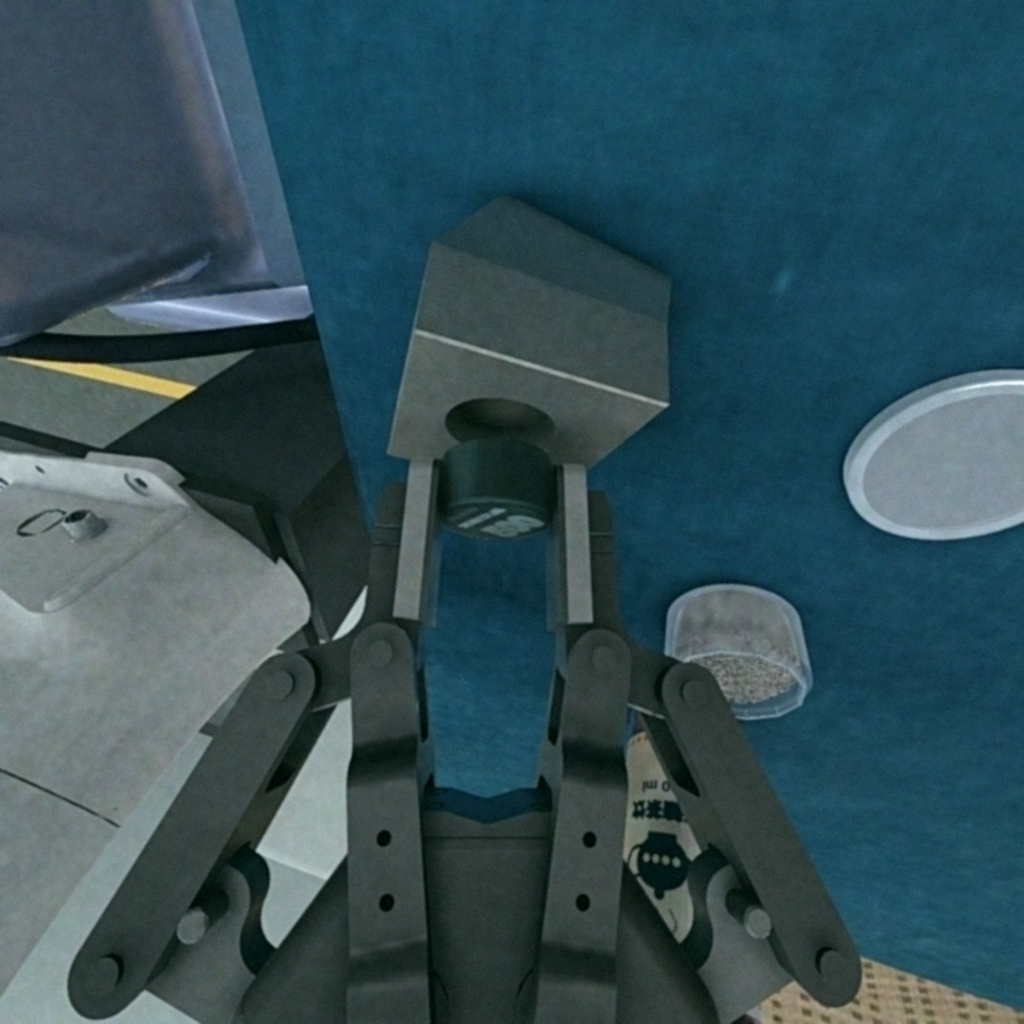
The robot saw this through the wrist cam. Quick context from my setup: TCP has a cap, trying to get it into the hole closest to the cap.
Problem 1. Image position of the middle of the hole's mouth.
(500, 429)
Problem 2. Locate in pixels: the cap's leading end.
(497, 464)
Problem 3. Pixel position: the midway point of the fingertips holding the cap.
(496, 499)
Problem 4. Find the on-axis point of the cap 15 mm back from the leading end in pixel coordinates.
(495, 520)
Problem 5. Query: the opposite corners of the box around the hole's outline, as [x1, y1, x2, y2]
[445, 397, 556, 455]
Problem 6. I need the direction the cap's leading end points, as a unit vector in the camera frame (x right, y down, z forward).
[0.02, -0.94, 0.34]
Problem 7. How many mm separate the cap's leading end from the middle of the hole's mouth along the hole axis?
9.9 mm
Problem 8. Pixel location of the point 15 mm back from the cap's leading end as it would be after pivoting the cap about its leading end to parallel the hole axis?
(491, 520)
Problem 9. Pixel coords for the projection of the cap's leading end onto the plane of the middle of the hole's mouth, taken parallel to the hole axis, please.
(501, 429)
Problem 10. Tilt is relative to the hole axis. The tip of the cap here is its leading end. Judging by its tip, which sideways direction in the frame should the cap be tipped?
Right
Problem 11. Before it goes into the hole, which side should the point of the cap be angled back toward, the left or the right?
It should be angled back toward the right.
